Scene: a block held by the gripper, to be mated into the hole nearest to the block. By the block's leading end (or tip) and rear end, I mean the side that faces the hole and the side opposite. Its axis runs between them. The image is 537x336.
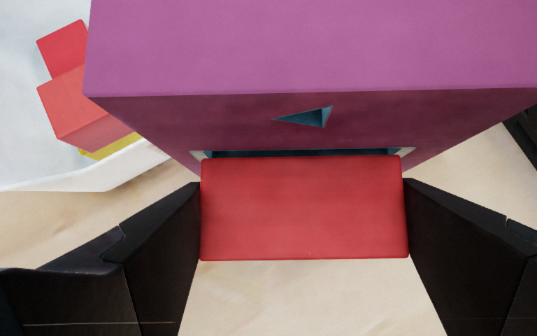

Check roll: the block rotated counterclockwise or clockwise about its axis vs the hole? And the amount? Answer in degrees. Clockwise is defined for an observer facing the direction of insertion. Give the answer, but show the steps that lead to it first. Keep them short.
Across its leading end, its midline runs from (204, 162) to (393, 158)
Matched to the hole, that would run from (205, 162) to (393, 158)
So it's rolled about 1° clockwise
Answer: Clockwise, 1 degree

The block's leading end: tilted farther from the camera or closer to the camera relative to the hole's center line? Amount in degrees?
0 degrees

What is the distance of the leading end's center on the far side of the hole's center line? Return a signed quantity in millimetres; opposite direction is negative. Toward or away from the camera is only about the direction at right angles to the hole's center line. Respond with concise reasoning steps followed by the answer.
Leading end at (298, 160), hole at (300, 155)
Gap along the axis ≈ 2.1 mm
Pushed straight in, it lands at (298, 154)
Its miss has a component of 1.3 px closer to the camera
Scale that way ≈ 0.69 px/mm
Offset = 1.3 / 0.69 = 1.9 mm
Answer: -1.9

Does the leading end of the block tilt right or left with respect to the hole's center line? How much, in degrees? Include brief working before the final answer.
Leading end at (298, 160)
30 mm back along its center line: (301, 256)
If it were straight, that would be at (301, 256)
The difference has a component of 0.8 px right
At about 3.28 px/mm, that's 0.8 / 3.28 = 0.2 mm
Its rear end leans asin(0.2 / 30) = 0° that way
Answer: 0 degrees

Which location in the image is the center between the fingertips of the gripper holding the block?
(299, 199)

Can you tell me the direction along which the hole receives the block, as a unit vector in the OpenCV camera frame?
[-0.01, -0.98, 0.19]

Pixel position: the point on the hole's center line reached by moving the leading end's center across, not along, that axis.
(300, 161)
